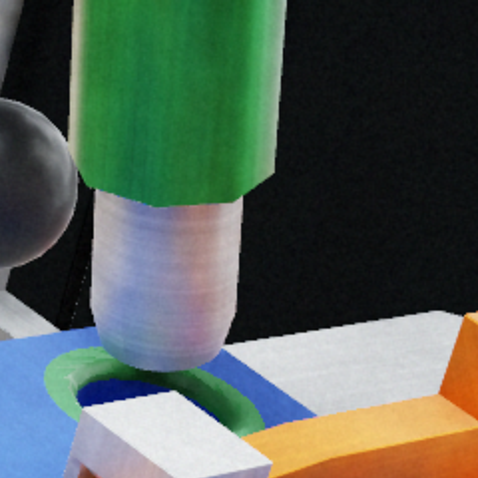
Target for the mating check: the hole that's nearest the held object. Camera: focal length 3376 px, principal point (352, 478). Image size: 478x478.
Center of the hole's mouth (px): (155, 402)
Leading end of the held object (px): (161, 343)
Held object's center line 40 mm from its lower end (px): (178, 31)
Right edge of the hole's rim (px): (236, 426)
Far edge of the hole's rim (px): (164, 368)
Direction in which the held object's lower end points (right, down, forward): [-0.08, 0.85, 0.51]
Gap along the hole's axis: 6.1 mm
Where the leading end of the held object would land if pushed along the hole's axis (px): (148, 387)
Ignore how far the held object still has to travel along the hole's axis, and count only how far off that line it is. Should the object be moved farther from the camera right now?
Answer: No
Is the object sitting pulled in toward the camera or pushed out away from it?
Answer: Pushed out away from the camera, 3.5 mm.
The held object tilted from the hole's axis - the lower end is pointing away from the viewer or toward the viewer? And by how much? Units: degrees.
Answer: Away, 5°
